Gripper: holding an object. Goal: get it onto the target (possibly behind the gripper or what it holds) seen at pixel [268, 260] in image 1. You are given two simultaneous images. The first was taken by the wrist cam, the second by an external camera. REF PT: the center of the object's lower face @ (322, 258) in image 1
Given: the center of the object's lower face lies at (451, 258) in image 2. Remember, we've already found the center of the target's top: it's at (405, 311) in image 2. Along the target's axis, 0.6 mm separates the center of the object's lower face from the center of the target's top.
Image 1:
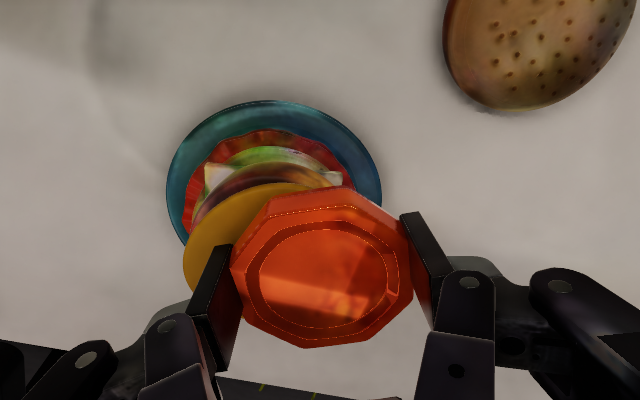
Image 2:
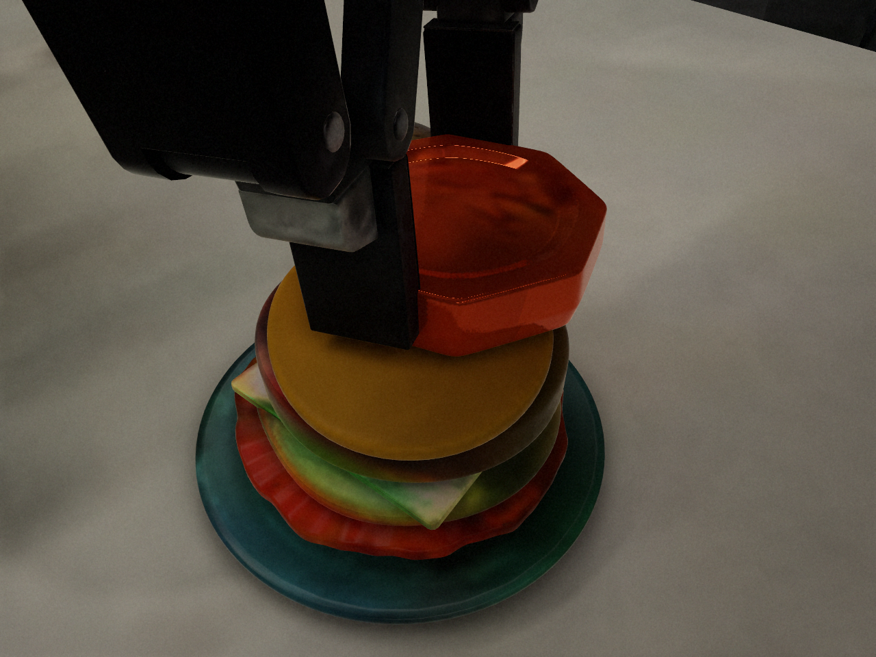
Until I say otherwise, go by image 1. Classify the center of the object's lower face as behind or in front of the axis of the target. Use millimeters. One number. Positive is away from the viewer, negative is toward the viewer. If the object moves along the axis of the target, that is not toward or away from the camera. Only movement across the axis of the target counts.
-2.1
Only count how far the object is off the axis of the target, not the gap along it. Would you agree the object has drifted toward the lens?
Yes
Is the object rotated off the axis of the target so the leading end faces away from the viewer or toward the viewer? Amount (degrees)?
0°
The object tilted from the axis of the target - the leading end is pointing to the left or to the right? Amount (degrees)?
0°
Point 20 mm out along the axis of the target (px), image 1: (262, 298)
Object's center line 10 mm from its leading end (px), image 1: (323, 276)
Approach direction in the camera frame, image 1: [-0.03, -0.49, 0.87]
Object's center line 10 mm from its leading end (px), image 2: (453, 222)
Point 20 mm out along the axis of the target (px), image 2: (404, 232)
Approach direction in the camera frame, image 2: [-0.02, 0.74, 0.68]
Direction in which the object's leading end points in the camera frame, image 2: [-0.01, 0.74, 0.68]
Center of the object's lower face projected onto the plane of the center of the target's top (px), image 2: (451, 260)
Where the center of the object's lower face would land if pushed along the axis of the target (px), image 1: (322, 258)
